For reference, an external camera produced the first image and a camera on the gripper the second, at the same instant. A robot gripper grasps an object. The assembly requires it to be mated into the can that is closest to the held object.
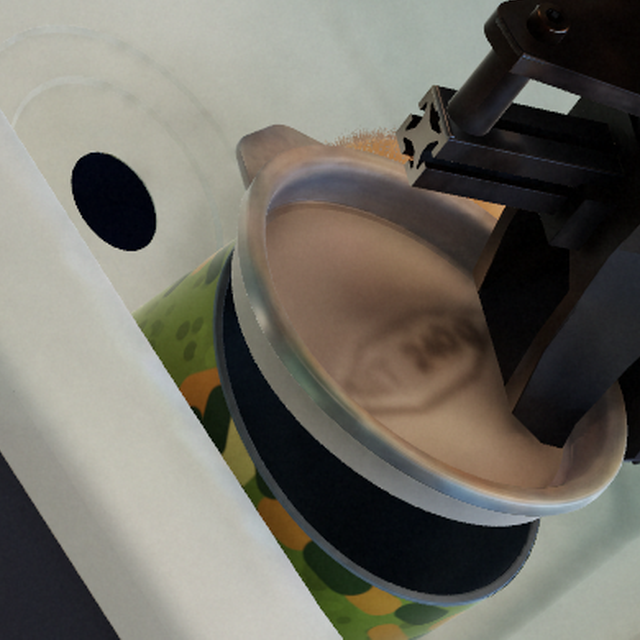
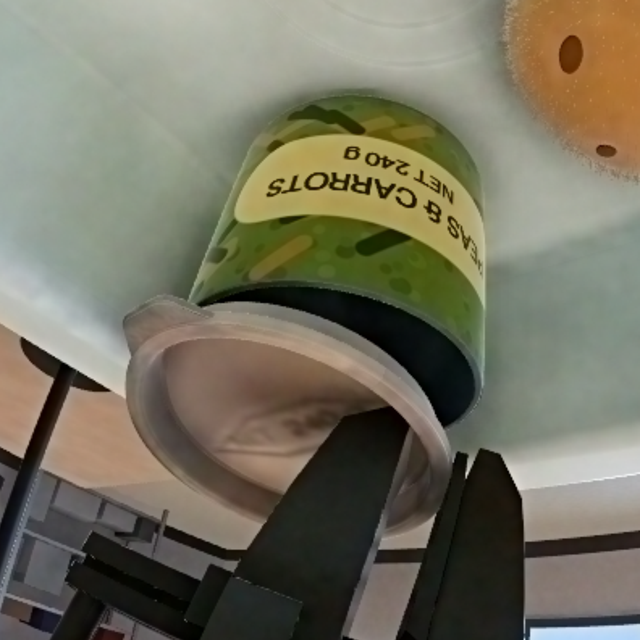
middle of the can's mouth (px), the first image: [384, 402]
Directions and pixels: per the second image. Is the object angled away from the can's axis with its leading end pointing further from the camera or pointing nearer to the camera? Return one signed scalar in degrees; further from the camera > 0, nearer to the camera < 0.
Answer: 11
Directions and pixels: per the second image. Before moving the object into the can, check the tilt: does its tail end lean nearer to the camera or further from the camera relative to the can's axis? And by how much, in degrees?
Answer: 11° nearer
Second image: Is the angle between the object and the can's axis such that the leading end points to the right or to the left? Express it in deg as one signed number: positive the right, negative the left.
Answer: 7
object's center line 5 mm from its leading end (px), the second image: [284, 437]
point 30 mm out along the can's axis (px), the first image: [527, 309]
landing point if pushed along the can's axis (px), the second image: [301, 376]
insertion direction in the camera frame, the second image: [0.17, -0.85, 0.49]
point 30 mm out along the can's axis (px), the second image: [298, 522]
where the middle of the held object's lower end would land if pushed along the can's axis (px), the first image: [358, 390]
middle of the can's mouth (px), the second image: [325, 381]
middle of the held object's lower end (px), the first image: [402, 361]
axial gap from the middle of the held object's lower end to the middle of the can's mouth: 10 mm
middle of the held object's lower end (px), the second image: [292, 418]
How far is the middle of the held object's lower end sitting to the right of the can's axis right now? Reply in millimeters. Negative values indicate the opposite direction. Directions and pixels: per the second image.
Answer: -5
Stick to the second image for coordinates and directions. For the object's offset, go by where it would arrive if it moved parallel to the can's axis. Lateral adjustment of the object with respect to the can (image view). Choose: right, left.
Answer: Right
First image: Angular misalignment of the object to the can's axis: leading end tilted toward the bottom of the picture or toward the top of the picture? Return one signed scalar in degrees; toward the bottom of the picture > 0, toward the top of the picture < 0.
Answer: 13
